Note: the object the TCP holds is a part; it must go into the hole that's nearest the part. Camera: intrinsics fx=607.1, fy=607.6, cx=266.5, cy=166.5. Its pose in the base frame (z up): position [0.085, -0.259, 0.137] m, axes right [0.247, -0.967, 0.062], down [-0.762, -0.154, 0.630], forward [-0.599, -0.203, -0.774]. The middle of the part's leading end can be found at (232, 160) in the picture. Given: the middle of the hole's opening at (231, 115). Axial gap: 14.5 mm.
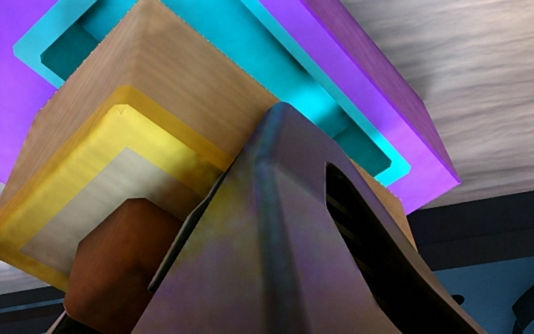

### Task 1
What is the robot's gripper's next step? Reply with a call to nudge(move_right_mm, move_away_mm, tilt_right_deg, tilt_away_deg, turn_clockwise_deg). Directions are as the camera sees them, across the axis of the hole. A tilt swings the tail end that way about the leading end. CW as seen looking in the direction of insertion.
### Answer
nudge(0.1, -0.1, 1, 0, 5)
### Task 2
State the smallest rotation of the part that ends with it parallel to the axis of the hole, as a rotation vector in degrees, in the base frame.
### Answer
[1, 0, 0]
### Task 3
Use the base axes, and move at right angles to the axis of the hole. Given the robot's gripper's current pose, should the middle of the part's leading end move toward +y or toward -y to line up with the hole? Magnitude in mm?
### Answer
0.0 mm
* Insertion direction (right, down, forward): [-0.06, -0.63, 0.77]
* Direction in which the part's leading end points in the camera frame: [-0.05, -0.63, 0.78]
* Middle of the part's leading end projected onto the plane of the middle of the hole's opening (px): (230, 116)
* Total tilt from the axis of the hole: 1 deg
